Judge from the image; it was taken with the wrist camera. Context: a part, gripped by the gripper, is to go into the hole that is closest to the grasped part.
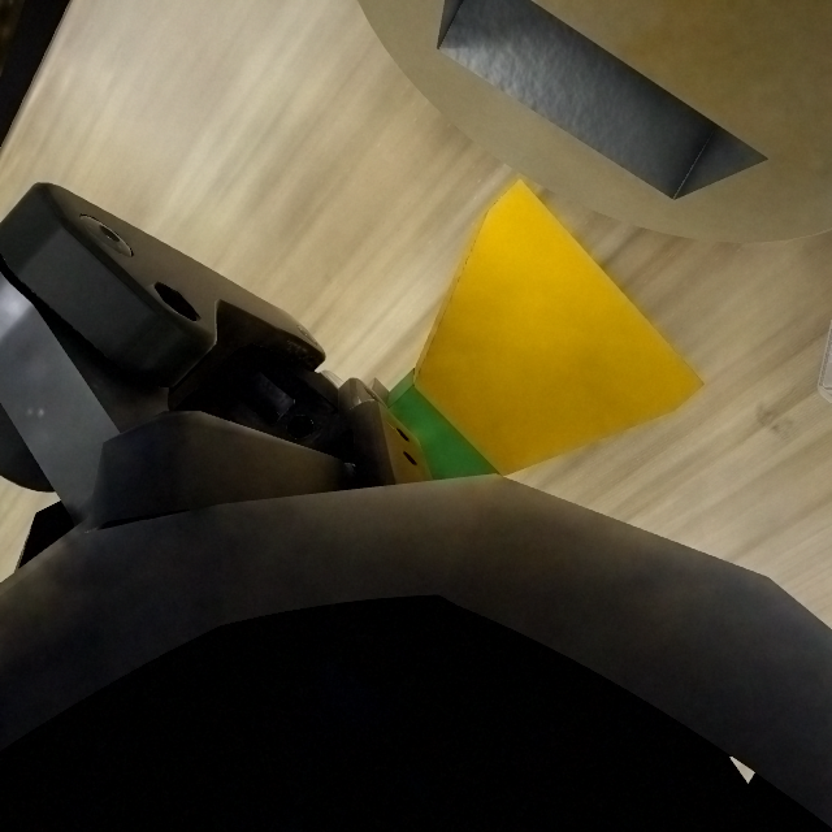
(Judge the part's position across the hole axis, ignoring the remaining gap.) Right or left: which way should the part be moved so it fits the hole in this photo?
left
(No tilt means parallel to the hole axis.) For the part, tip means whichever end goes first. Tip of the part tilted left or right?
Right
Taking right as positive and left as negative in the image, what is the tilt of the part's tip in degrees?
16°
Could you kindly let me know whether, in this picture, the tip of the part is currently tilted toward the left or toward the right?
The tip is tilted toward the right.
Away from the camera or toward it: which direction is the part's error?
Away from the camera.
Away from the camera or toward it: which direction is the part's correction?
Toward the camera.
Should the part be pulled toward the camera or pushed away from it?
pulled
